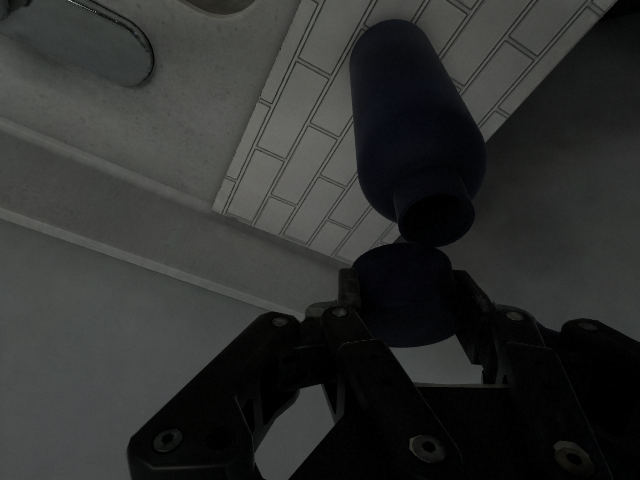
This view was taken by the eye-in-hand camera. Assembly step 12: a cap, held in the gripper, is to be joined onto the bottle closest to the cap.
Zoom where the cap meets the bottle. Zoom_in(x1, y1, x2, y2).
zoom_in(240, 70, 530, 360)
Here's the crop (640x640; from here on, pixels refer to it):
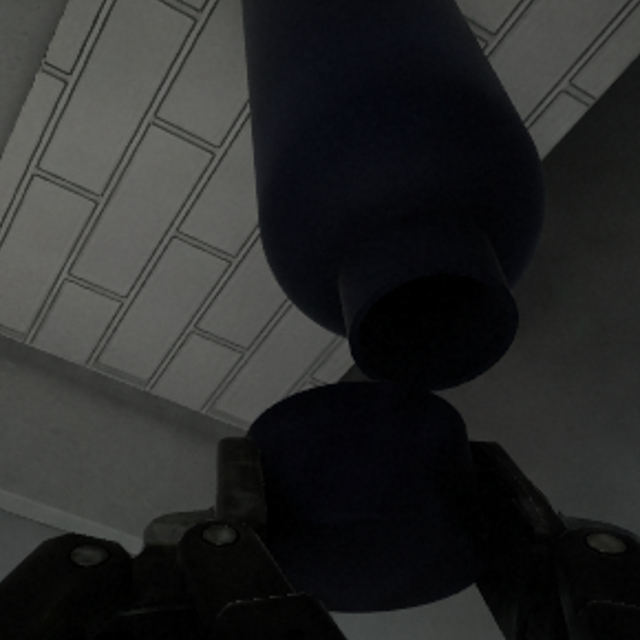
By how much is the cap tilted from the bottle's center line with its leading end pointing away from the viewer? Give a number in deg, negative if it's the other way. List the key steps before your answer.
If it were straight, the cap would be seen about 48° from end-on
It's seen about 59° from end-on
Its tail end leans 59 - 48 = 11° away from the viewer, so its leading end points toward the viewer
So: -11
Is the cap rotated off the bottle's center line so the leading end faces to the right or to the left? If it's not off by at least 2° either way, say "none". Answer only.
right
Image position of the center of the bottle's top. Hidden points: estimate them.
(432, 333)
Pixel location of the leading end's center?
(352, 440)
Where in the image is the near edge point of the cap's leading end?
(331, 380)
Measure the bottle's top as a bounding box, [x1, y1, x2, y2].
[349, 266, 518, 392]
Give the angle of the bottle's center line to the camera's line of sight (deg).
43°
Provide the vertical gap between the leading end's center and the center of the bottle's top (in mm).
31.6 mm
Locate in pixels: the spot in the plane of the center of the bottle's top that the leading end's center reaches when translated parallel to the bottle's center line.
(335, 334)
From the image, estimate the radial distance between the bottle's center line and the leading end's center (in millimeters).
21.3 mm
